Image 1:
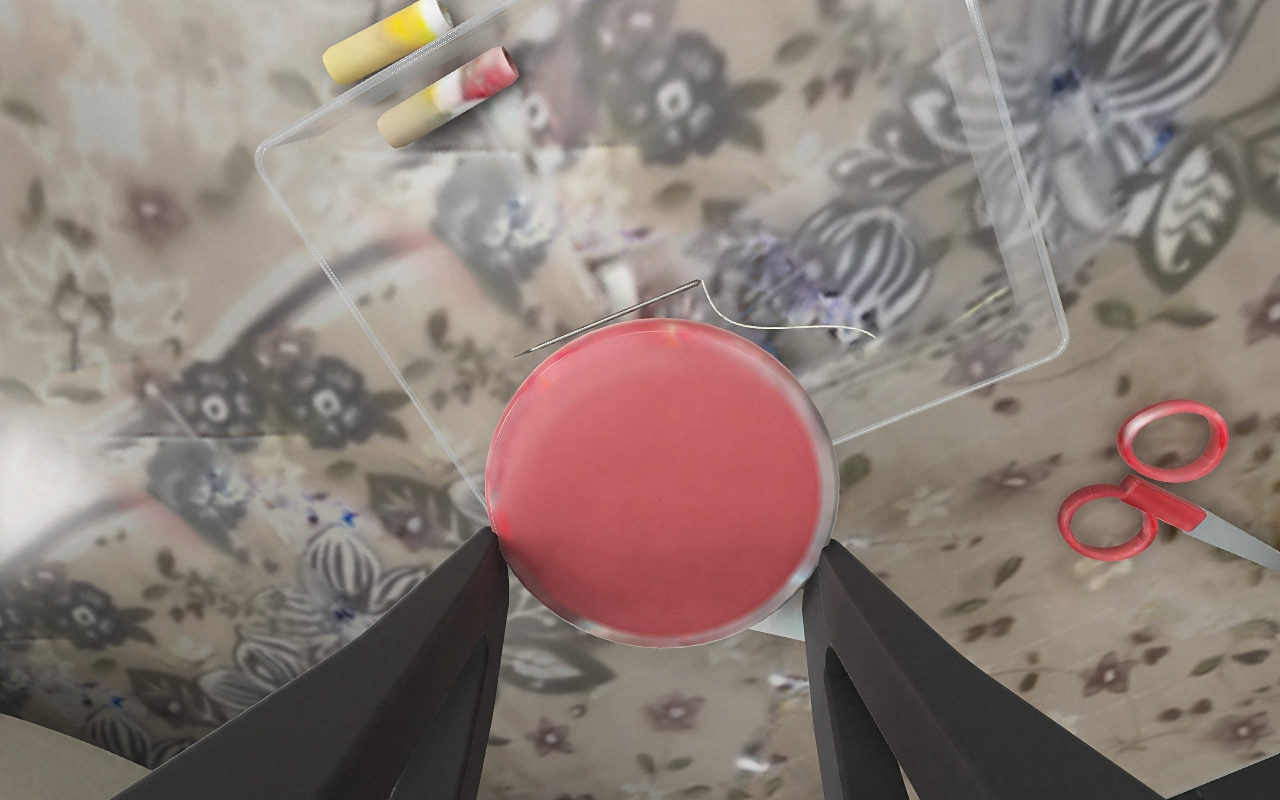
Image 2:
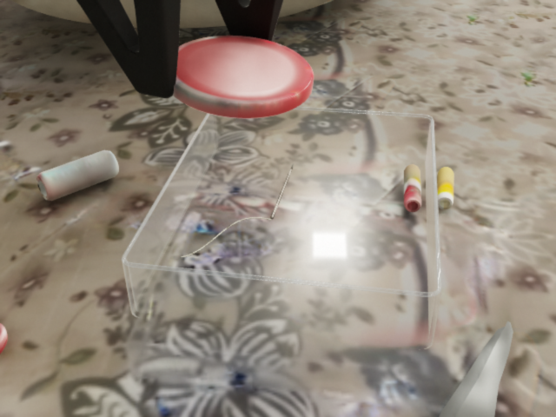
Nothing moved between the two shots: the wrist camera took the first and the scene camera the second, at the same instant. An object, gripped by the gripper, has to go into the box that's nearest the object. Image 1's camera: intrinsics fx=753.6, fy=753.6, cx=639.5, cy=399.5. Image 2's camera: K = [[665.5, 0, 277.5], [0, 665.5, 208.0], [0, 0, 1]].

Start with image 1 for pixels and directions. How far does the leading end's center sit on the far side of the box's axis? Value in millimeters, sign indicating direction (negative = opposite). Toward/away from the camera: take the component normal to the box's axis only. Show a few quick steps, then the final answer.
Image 1: leading end at (660, 483), box at (673, 255)
Image 2: leading end at (238, 81), box at (302, 177)
Let g be the gap along the axis, d the offset away from image 1's camera, and s the offset to the right in image 1
s ≈ -1.1 mm
In image 1 it looks 31.3 mm out along the axis: 0.25 g + 0.97 d + 0.02 s = 31.3
In image 2 it looks 30.4 mm out along the axis: 0.86 g + 0.29 d - 0.43 s = 30.4
Solving: g = 26.2 mm, d = 25.5 mm
So: +25.5
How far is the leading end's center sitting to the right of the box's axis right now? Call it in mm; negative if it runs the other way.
-1.1
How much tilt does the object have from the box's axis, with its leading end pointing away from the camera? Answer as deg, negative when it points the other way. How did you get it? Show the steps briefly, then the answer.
If it were straight, the object would be seen about 31° from end-on
It's seen about 24° from end-on
Its rear end leans 31 - 24 = 7° nearer to the camera, so its leading end points further from the camera
So: +7
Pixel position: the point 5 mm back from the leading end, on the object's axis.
(660, 499)
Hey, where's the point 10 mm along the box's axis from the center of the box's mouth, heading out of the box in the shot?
(673, 273)
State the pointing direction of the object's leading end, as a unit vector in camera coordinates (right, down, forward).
[0.04, -0.30, 0.95]
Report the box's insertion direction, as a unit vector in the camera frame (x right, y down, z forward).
[0.04, -0.42, 0.91]
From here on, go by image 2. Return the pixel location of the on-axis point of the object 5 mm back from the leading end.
(239, 67)
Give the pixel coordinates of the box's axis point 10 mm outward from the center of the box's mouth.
(302, 149)
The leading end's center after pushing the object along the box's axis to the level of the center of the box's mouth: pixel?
(242, 153)
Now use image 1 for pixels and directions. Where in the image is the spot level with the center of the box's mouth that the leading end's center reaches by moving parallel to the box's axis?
(663, 403)
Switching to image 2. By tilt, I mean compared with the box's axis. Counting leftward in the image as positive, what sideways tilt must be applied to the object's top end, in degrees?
6°
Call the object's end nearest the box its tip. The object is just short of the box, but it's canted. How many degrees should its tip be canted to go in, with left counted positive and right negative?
-6°
